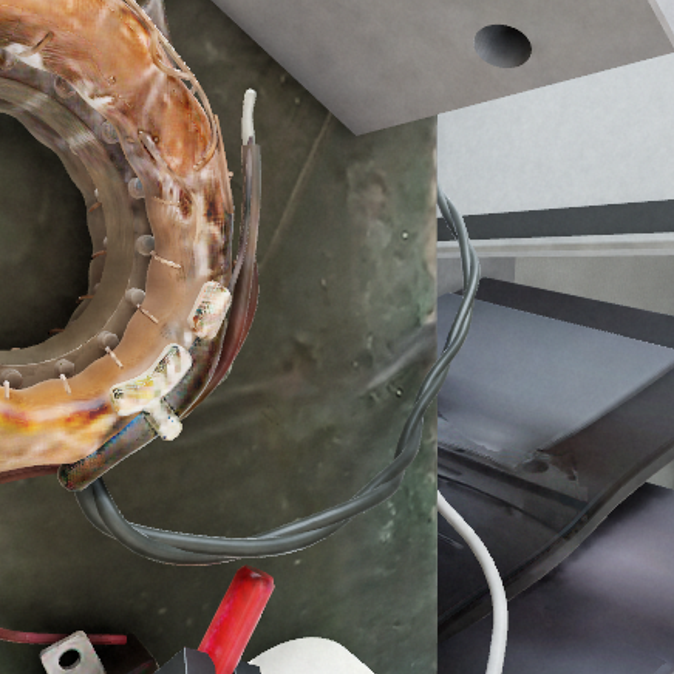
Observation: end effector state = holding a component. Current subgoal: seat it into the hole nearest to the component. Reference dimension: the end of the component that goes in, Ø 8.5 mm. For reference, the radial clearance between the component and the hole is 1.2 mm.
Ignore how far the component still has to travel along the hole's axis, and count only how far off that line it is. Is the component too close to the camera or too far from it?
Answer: Too far
